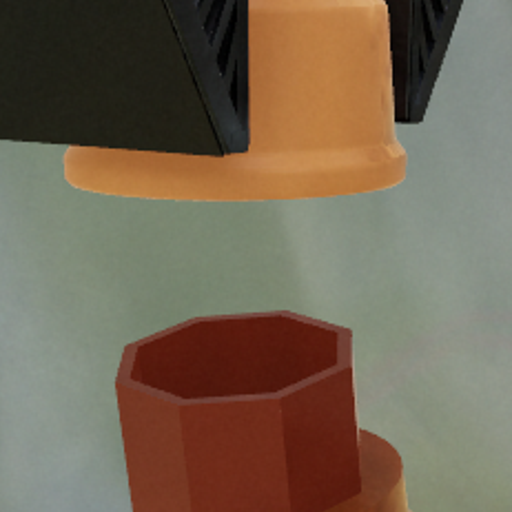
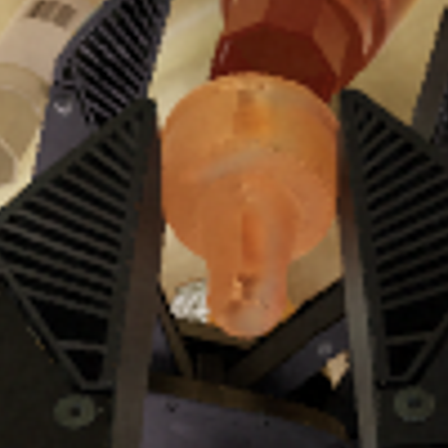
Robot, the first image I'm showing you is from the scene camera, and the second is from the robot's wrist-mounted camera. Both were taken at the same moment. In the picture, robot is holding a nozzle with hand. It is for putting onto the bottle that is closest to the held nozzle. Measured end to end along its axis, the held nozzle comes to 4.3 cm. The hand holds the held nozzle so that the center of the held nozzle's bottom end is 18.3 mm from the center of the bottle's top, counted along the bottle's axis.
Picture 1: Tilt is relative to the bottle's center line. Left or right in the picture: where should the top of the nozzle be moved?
Left
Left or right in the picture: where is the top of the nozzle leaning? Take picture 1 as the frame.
Right
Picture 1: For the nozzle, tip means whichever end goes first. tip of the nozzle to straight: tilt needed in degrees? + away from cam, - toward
+10°
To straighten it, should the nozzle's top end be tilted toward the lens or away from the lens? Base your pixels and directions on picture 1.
Toward the lens, 10 degrees.
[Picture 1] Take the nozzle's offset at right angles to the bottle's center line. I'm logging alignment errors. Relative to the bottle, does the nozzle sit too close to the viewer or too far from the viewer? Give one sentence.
It sits too close to the viewer.
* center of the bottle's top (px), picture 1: (235, 355)
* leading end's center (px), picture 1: (235, 180)
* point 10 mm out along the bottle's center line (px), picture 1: (225, 260)
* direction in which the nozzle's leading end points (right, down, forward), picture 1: [0.00, 0.96, 0.29]
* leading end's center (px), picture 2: (251, 147)
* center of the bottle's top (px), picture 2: (272, 77)
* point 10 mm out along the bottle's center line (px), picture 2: (261, 109)
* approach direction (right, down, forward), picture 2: [0.18, -0.52, 0.83]
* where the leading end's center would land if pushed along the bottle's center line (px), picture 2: (271, 87)
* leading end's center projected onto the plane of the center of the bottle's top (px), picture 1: (253, 359)
